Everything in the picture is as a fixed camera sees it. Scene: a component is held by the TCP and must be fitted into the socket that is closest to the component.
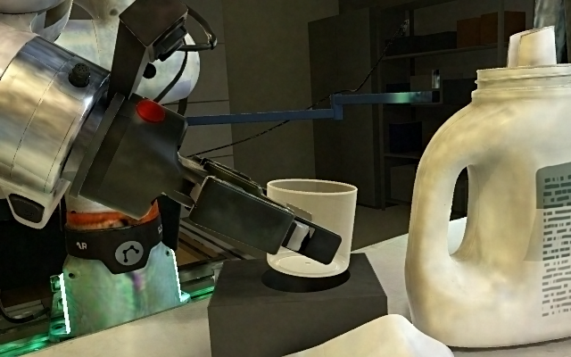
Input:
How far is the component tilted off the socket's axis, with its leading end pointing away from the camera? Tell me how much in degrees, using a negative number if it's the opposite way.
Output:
-2
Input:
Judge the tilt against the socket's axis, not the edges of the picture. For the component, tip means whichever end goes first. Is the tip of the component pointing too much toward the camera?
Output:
Yes
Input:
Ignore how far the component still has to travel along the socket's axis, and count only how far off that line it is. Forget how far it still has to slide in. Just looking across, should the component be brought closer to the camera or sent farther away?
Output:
closer
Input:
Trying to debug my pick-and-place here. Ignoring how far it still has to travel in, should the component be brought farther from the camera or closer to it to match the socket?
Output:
Closer
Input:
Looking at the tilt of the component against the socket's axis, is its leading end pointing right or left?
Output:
Left
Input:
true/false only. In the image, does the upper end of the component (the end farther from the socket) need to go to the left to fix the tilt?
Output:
true
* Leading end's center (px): (307, 265)
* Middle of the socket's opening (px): (305, 275)
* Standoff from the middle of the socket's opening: 5.7 mm
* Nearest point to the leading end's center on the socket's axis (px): (304, 268)
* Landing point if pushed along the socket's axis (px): (308, 273)
